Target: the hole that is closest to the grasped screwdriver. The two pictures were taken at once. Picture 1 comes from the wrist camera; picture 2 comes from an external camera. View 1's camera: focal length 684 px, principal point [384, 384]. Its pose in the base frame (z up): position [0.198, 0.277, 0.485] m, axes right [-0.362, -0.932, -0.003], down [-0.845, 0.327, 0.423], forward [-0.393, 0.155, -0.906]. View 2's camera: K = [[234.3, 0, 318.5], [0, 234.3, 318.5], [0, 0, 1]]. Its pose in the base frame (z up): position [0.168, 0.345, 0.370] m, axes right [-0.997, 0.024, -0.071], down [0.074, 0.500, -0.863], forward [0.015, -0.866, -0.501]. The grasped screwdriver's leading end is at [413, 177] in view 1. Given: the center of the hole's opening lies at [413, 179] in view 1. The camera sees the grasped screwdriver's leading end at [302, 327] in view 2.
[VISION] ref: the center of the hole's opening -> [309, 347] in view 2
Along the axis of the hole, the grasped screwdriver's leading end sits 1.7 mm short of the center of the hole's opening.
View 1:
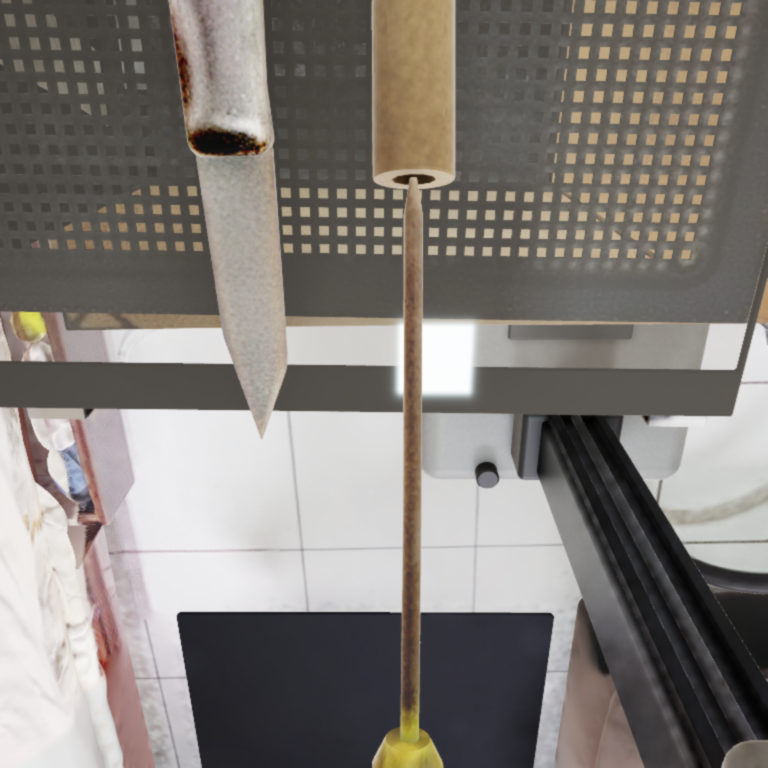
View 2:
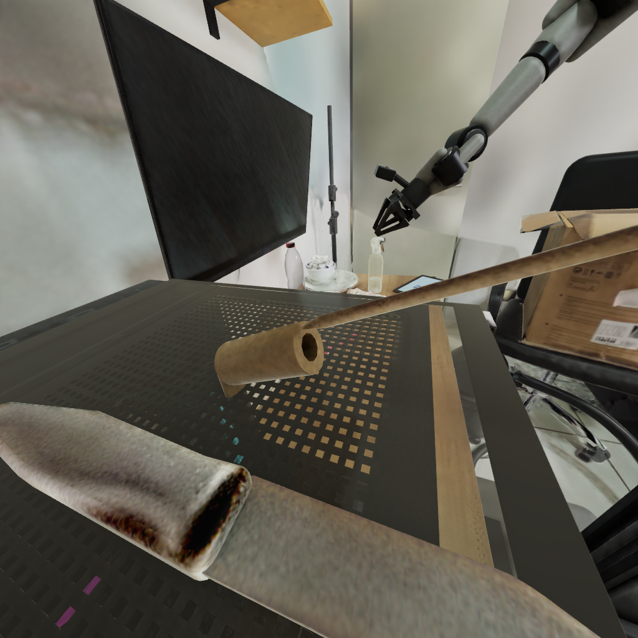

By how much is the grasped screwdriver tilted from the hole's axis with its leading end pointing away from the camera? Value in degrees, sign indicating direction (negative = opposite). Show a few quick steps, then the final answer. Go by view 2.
If it were straight, the grasped screwdriver would be seen about 56° from end-on
It's seen about 56° from end-on
Its back end leans 56 - 56 = 0°
Final answer: 0
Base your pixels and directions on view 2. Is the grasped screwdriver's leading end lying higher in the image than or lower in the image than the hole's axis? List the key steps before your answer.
Leading end at [302, 327], hole at [309, 347]
Gap along the axis ≈ 1.7 mm
Pushed straight in, it lands at [298, 328]
Its miss has a component of 20.8 px toward the top of the picture
Scale that way ≈ 2.92 px/mm
Offset = 20.8 / 2.92 = 7.1 mm
Final answer: higher
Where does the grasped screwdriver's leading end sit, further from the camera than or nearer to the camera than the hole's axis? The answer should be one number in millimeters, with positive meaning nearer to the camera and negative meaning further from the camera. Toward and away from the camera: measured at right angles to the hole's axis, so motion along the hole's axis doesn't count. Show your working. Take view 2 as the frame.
View 2: leading end at [302, 327], hole at [309, 347]
View 1: leading end at [413, 177], hole at [413, 179]
Let g be the gap along the axis, d the offset away from view 2's camera, and s the offset downward in view 2
s ≈ -7.1 mm
In view 2 it looks -1.0 mm out along the axis: 0.84 g + 0.54 d + 0.03 s = -1.0
In view 1 it looks -0.1 mm across the axis (right is positive): 0.87 d - 0.49 s = -0.1
Solving: g = 1.7 mm, d = -4.1 mm
Final answer: 4.1
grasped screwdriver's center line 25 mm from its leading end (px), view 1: [412, 292]
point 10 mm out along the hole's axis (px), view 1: [413, 223]
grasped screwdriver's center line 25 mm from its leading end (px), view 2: [374, 308]
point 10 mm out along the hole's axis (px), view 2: [335, 341]
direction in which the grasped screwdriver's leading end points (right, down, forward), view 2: [-0.84, 0.23, 0.50]
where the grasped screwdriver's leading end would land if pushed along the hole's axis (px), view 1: [413, 170]
